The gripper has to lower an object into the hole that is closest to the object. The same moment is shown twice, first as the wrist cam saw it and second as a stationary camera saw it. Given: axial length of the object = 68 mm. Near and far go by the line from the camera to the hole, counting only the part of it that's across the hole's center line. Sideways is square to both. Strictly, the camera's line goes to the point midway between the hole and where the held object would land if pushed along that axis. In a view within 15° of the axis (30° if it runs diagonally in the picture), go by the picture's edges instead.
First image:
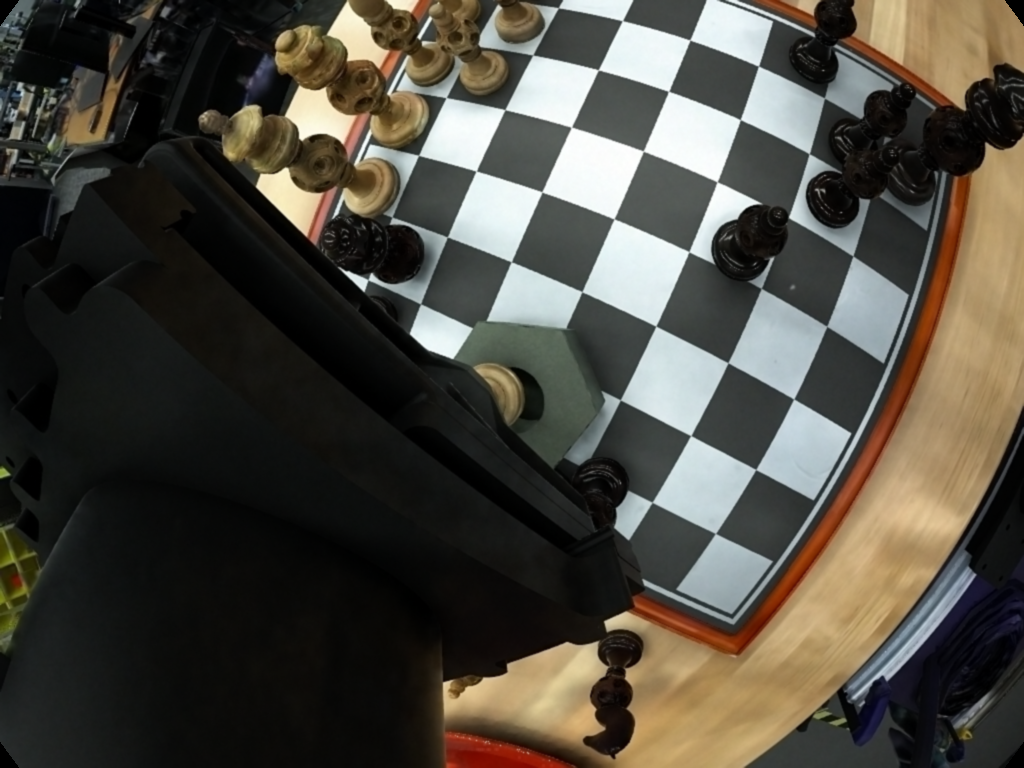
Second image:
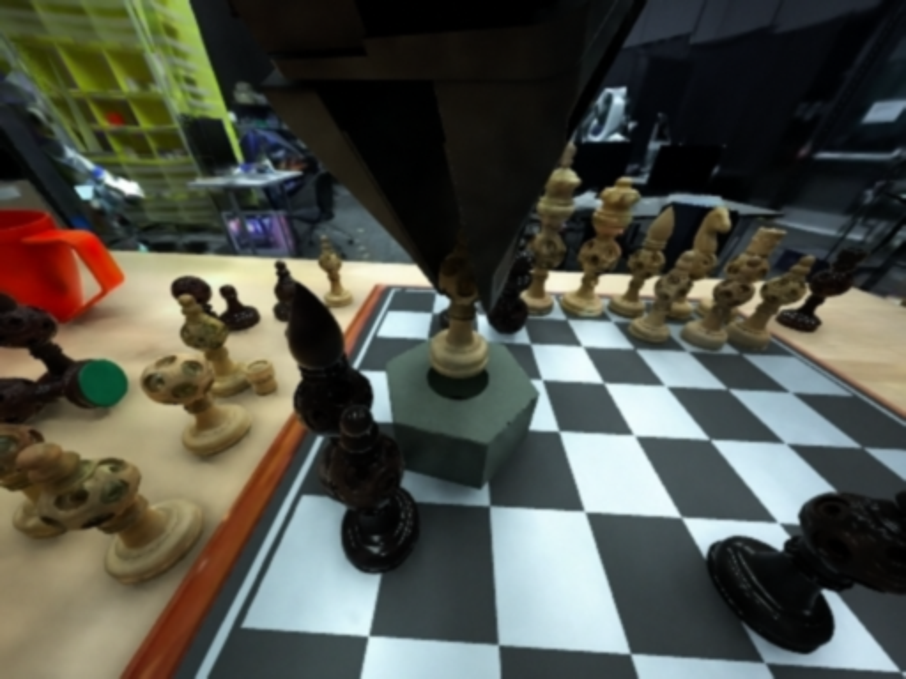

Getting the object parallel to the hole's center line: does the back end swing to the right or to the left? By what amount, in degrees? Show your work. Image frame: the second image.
Leading end at x=458, y=359
50 mm back along its center line: x=465, y=258
If it were straight, that would be at x=464, y=258
The difference has a component of 1.5 px to the right
At about 2.63 px/mm, that's 1.5 / 2.63 = 0.6 mm
Its back end leans asin(0.6 / 50) = 1° that way, so its leading end points to the left
Answer: 1 deg left
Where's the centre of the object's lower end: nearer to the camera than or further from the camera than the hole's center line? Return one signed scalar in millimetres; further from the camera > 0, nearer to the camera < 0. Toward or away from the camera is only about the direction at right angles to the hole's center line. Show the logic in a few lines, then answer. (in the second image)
The second image: leading end at x=458, y=359, hole at x=458, y=376
The first image: leading end at x=494, y=395, hole at x=511, y=400
Let g be the gap along the axis, d the offset away from the second image's camera, and s the offset to the right in the second image
s ≈ -0.2 mm
In the second image it looks 8.1 mm out along the axis: 0.73 g + 0.68 d = 8.1
In the first image it looks -5.4 mm across the axis (down is positive): -0.81 d - 0.58 s = -5.4
Solving: g = 4.8 mm, d = 6.8 mm
Answer: 6.8
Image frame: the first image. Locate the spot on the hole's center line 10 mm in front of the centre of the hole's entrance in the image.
x=504, y=404
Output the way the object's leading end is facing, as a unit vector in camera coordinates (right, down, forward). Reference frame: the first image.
[0.30, -0.12, 0.95]
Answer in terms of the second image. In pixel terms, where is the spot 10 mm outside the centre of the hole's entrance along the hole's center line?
x=459, y=360
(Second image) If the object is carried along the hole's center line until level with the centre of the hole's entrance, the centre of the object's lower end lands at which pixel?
x=458, y=367
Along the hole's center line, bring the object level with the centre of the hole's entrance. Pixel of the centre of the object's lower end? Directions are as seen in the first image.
x=497, y=393
